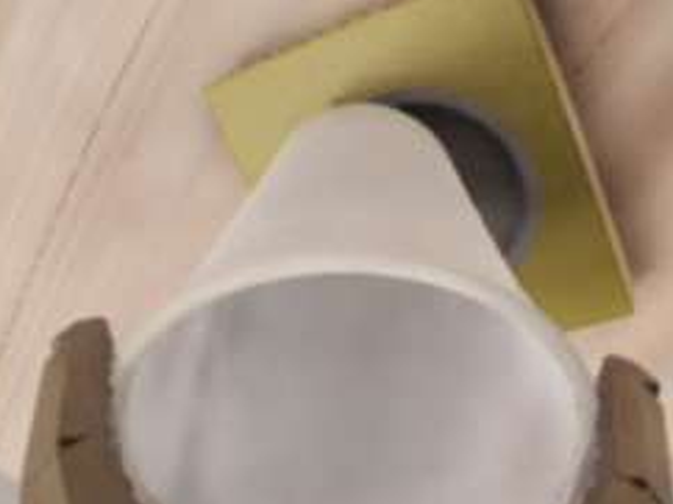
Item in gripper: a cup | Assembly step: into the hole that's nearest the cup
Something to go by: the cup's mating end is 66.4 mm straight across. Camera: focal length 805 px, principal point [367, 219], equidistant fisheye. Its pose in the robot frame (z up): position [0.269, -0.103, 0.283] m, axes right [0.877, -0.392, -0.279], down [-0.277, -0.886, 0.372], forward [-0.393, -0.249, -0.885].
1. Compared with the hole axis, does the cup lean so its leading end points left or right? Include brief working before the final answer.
Leading end at [363, 185]
50 mm back along its center line: [360, 265]
If it were straight, that would be at [314, 243]
The difference has a component of 43.8 px right
At about 3.32 px/mm, that's 43.8 / 3.32 = 13.2 mm
Its tail end leans asin(13.2 / 50) = 15° that way, so its leading end points left
Final answer: left

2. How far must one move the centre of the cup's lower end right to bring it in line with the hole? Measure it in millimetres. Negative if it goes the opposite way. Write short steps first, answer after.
Leading end at [363, 185], hole at [426, 200]
Gap along the axis ≈ 10.1 mm
Pushed straight in, it lands at [371, 175]
Its miss has a component of 55.3 px left
Scale that way ≈ 2.76 px/mm
Offset = 55.3 / 2.76 = 20.0 mm
Final answer: +20.0

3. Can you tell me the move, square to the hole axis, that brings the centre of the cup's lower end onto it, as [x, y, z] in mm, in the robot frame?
[15.4, -14.6, 0.0]

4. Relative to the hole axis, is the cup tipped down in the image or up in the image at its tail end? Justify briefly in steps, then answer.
Leading end at [363, 185]
50 mm back along its center line: [360, 265]
If it were straight, that would be at [314, 243]
The difference has a component of 20.1 px down in the image
At about 3.14 px/mm, that's 20.1 / 3.14 = 6.4 mm
Its tail end leans asin(6.4 / 50) = 7° that way, so its leading end points up in the image
Final answer: down

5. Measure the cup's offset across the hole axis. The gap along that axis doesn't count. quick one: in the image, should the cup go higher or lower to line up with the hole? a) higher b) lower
b

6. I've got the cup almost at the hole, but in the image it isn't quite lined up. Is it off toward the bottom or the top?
top

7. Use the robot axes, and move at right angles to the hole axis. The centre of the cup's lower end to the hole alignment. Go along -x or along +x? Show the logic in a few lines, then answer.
Move right ≈ 20.0 mm, along [0.91, -0.41, 0.00]
Move down in the image ≈ 7.1 mm, along [-0.41, -0.91, 0.00]
x: 20.0 × 0.91 + 7.1 × -0.41 = 15.3 mm
Final answer: +x

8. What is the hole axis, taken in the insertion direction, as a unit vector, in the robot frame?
[0.00, 0.00, -1.00]

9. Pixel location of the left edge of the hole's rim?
[330, 190]

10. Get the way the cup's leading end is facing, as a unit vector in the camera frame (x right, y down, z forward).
[0.01, -0.50, 0.86]
